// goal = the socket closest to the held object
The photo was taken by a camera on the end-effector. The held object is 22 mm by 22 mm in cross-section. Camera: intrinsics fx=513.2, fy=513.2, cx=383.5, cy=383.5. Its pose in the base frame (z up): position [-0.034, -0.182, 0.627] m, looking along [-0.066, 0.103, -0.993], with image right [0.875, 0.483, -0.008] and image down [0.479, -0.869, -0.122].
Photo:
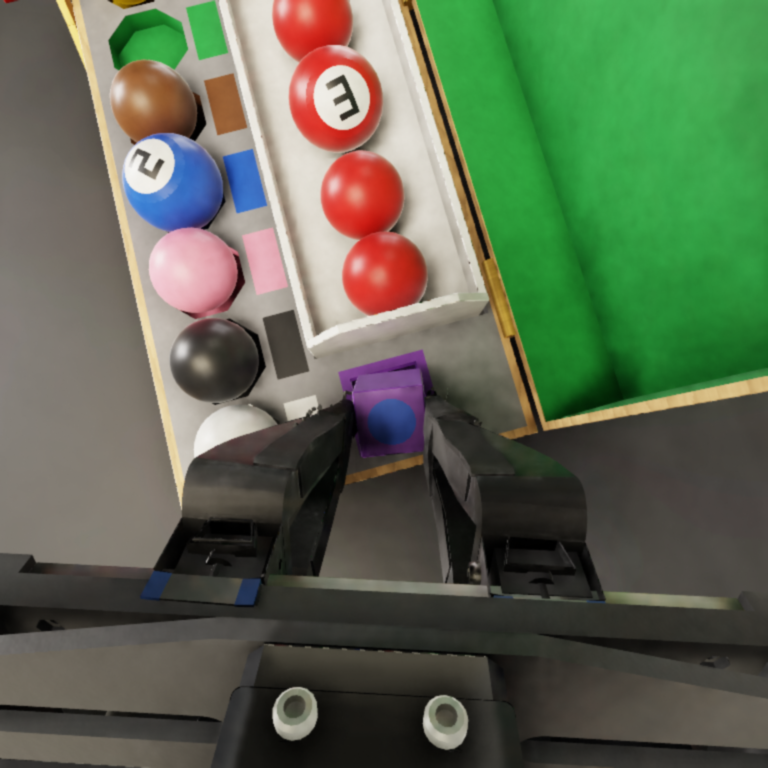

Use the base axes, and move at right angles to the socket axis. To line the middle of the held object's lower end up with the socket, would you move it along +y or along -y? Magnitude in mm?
-y, 0.2 mm
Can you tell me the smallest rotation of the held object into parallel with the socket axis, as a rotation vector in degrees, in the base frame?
[-20, -9, 0]
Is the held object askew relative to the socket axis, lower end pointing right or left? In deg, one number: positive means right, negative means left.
1.5
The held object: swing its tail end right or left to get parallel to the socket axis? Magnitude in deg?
Right, 1.5°
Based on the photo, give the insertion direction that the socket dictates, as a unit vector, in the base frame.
[0.00, 0.00, -1.00]
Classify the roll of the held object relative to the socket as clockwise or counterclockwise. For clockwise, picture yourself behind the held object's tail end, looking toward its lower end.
Clockwise
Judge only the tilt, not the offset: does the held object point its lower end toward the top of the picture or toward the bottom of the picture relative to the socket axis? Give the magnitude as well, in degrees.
Up, 21.8°
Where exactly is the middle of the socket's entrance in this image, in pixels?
(391, 403)
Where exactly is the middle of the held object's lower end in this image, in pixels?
(392, 401)
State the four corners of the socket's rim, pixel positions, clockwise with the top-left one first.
(349, 378), (417, 361), (434, 427), (366, 445)
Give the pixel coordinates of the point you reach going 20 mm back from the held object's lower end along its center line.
(391, 420)
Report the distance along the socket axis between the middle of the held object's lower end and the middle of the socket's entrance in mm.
Can't tell exactly when looking along the axis: about 2 to 22 mm. A look from the side would settle it.
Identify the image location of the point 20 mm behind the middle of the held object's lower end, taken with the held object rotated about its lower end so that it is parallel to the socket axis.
(393, 396)
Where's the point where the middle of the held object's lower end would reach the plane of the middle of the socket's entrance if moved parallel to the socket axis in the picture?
(392, 403)
